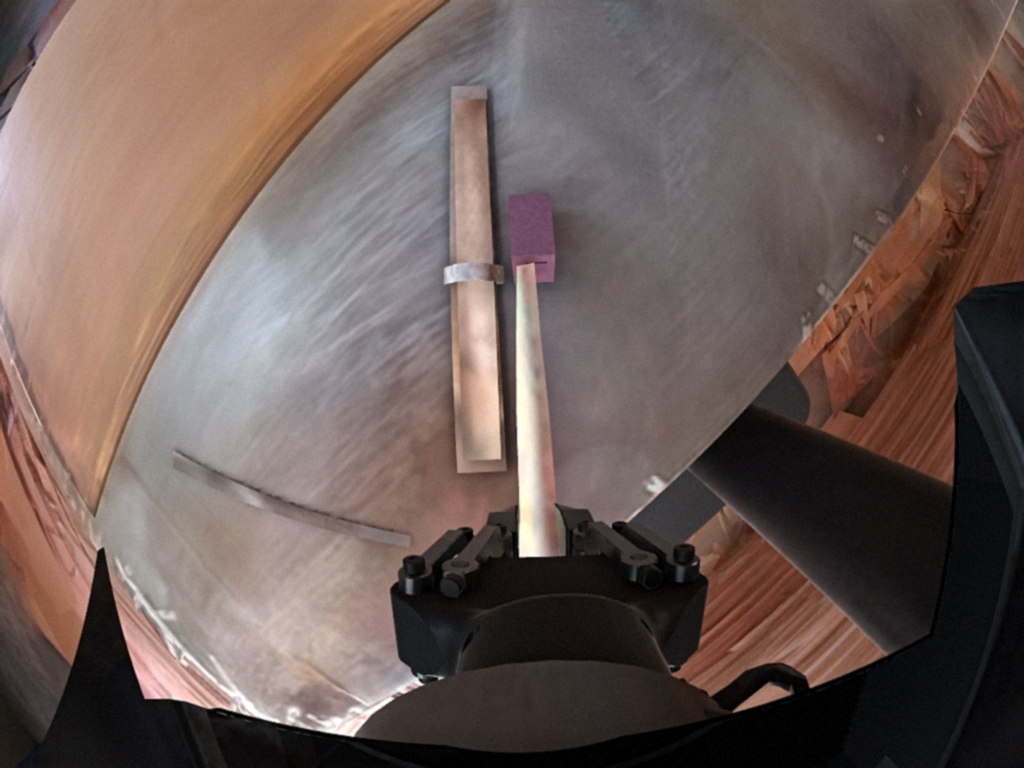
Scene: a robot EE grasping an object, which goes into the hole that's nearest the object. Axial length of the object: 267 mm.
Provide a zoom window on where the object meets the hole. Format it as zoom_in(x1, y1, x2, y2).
zoom_in(470, 240, 570, 340)
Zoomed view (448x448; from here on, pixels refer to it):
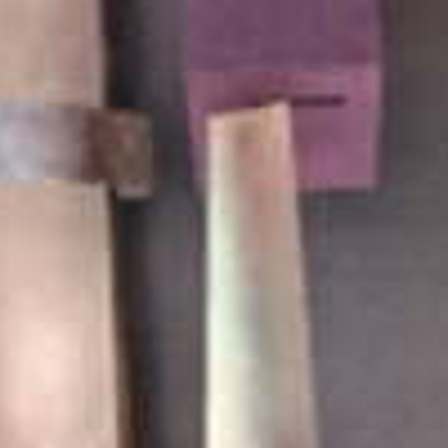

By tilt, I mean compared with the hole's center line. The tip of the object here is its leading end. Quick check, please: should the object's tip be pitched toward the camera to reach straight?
Yes

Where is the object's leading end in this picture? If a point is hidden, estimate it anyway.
(248, 109)

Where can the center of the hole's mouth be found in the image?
(296, 102)

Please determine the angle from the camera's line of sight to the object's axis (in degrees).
52 degrees

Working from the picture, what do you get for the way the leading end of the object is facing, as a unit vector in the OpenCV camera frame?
[-0.02, -0.92, 0.39]

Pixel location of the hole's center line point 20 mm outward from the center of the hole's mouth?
(304, 222)

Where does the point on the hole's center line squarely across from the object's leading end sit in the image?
(297, 108)

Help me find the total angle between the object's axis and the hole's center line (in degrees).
9 degrees
